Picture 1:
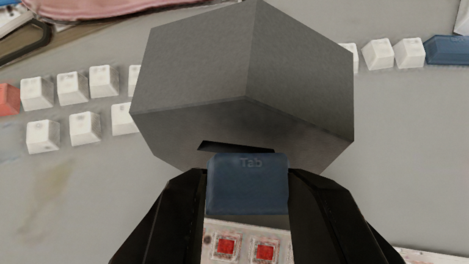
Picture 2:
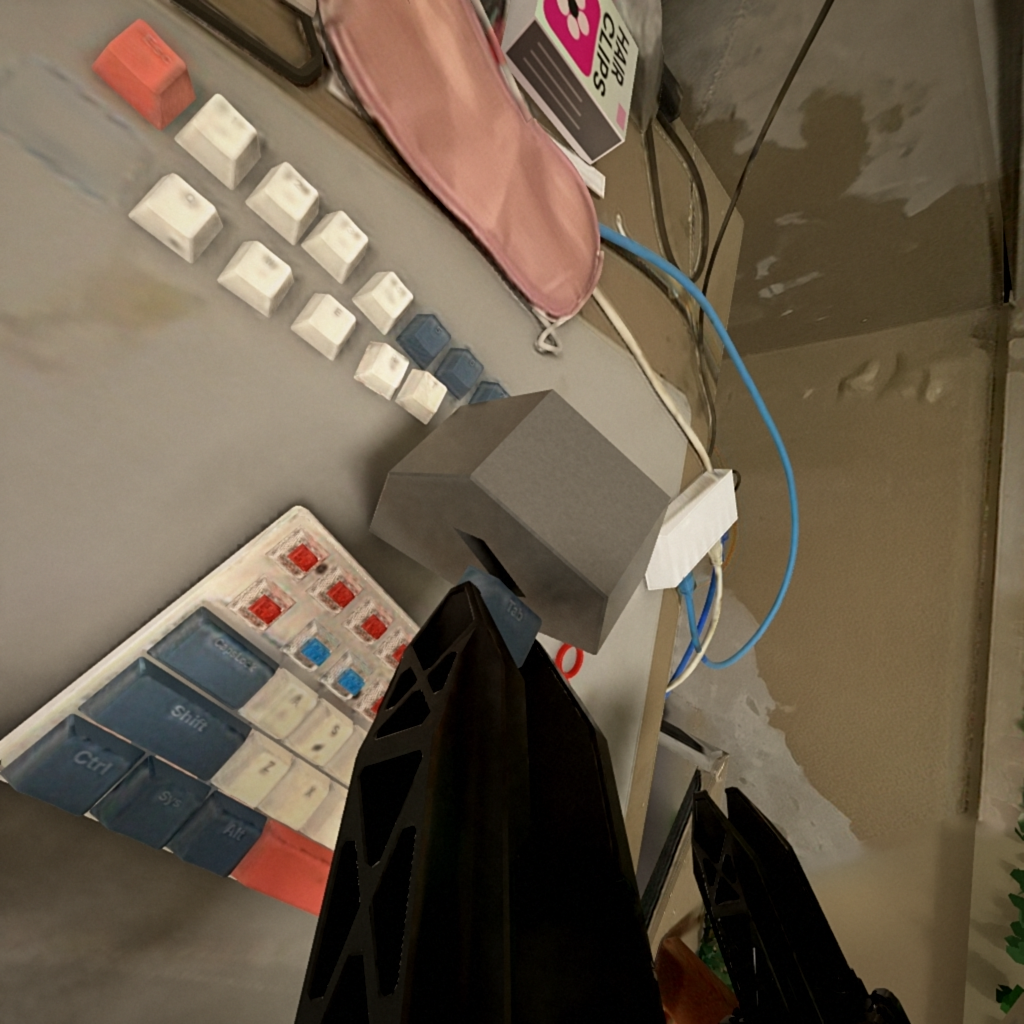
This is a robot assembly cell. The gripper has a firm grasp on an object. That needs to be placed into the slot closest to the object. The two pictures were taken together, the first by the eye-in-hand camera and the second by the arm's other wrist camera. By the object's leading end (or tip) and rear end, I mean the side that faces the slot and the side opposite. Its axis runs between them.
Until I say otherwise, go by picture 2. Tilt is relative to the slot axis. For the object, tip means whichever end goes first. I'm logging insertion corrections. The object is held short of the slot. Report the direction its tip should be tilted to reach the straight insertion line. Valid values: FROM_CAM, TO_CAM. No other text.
FROM_CAM
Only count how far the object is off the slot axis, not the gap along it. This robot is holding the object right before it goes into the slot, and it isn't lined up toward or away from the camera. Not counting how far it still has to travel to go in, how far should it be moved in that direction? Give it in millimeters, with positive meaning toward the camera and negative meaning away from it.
-5 mm
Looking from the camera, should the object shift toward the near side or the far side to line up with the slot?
Far side
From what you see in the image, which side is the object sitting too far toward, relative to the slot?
The right
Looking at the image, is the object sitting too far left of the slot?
No
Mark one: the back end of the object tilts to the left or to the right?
right
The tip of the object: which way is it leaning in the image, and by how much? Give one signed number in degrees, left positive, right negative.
8°
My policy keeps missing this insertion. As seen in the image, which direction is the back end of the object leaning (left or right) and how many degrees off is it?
Right, 8 degrees
